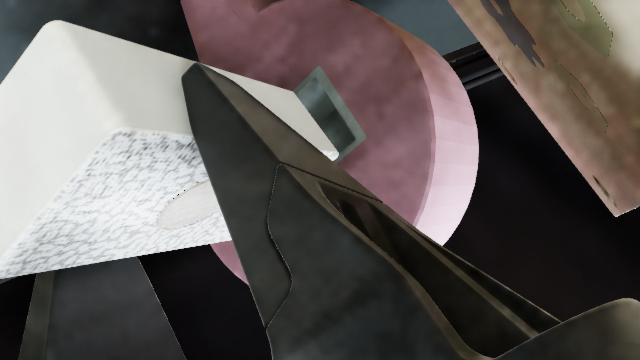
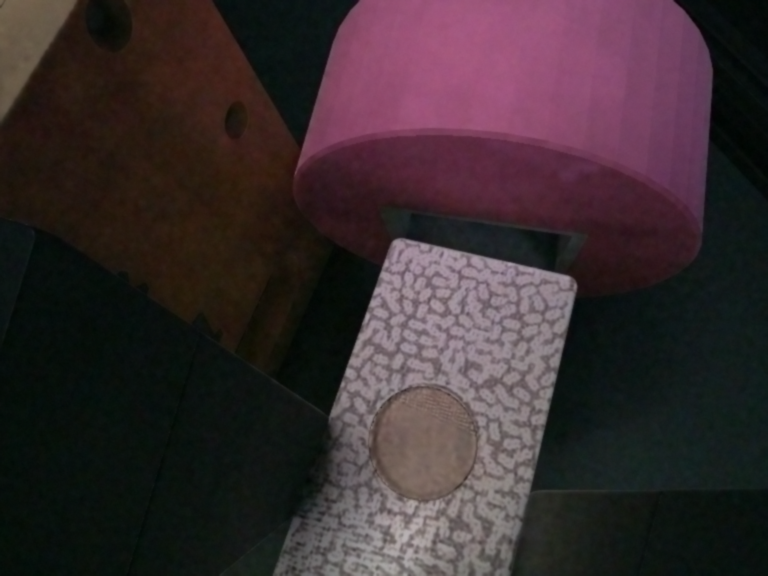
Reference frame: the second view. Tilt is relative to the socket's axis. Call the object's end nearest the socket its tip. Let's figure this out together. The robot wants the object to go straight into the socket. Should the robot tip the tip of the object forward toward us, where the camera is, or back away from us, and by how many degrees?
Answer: Forward toward us, 4 degrees.

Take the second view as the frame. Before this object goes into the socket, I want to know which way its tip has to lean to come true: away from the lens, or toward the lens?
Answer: Toward the lens

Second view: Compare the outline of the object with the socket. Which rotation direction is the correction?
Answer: Clockwise

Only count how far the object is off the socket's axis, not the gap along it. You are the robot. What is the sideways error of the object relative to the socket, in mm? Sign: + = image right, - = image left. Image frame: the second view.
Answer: +2 mm

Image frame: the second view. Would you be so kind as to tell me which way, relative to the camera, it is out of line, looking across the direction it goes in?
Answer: Toward the camera

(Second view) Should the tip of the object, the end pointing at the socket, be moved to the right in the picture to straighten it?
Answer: No

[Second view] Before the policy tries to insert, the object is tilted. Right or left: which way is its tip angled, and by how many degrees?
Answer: Right, 6 degrees

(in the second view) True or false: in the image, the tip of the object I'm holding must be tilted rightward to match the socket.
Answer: False
